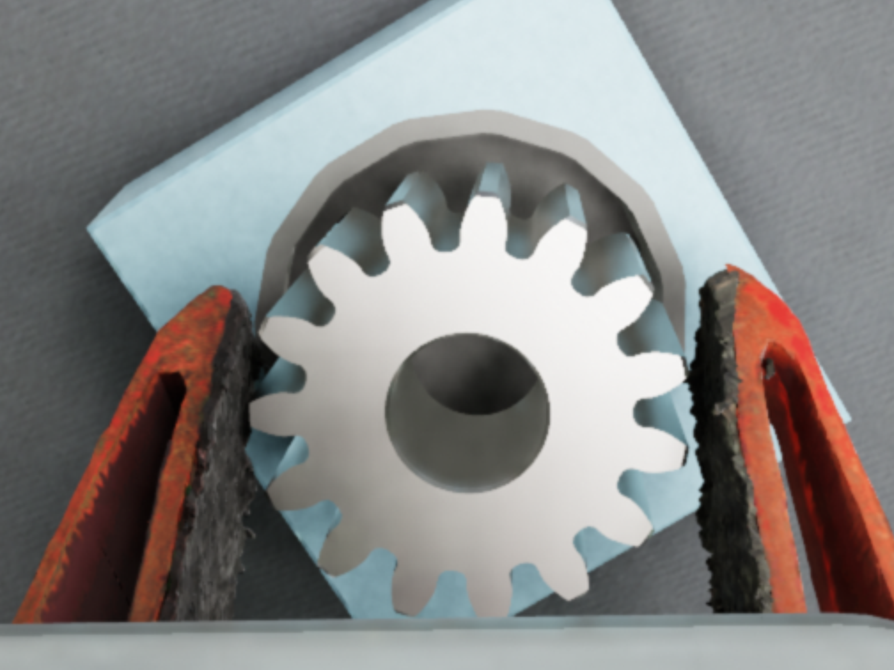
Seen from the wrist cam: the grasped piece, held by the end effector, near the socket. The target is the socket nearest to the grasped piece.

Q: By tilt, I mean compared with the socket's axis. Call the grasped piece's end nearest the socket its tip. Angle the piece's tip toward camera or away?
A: toward

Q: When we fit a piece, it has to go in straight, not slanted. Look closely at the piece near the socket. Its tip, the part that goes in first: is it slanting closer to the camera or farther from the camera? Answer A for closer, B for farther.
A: B

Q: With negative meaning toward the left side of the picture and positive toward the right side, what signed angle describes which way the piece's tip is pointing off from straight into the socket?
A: +4.6°

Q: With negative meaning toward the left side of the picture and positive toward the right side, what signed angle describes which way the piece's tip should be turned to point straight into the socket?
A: -4.6°

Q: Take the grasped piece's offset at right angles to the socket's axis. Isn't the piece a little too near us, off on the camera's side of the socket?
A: No

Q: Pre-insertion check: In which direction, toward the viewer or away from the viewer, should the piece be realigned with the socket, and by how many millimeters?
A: Toward the viewer, 1.0 mm

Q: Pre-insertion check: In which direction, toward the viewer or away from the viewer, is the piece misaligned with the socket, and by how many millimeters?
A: Away from the viewer, 1.0 mm
